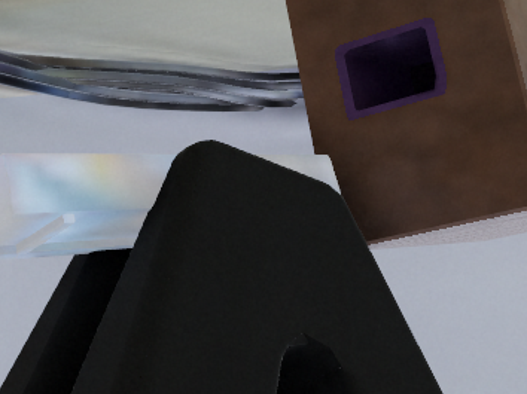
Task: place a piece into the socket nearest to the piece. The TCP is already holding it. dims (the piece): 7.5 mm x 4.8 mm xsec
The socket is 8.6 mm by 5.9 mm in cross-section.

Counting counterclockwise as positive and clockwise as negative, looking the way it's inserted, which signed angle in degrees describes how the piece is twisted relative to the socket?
9°

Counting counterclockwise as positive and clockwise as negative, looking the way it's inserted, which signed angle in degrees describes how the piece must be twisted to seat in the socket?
-9°

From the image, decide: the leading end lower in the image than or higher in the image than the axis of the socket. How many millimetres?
lower, 12 mm

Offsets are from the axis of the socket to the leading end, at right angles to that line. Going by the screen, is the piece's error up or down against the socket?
The error is down on the screen.

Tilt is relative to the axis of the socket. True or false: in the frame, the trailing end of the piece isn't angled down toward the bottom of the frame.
False

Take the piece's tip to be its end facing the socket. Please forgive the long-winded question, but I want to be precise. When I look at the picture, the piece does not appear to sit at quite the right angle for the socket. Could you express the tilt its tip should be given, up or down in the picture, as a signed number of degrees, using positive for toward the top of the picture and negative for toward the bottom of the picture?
-4°

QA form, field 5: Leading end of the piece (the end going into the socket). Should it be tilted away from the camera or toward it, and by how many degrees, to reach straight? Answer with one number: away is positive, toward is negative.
13°

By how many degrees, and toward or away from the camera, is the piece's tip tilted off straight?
13 degrees, toward the camera.

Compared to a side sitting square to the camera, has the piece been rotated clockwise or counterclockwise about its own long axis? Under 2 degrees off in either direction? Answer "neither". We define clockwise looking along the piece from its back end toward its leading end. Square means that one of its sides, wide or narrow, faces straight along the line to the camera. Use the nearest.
counterclockwise

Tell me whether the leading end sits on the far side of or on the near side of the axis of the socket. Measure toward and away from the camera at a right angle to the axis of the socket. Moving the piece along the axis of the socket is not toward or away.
far side

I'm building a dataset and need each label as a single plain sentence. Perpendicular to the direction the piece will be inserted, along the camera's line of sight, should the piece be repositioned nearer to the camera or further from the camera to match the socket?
It should be repositioned nearer to the camera.

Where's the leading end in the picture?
[311, 196]

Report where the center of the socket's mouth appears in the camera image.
[389, 69]

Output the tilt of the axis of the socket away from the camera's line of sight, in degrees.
26 degrees

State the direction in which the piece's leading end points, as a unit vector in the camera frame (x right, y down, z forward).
[0.71, 0.11, 0.70]

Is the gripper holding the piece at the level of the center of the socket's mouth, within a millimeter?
no

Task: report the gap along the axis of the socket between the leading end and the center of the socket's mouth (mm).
10 mm

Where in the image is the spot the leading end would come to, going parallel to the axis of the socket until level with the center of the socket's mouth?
[367, 197]

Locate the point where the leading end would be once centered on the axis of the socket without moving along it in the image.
[336, 56]
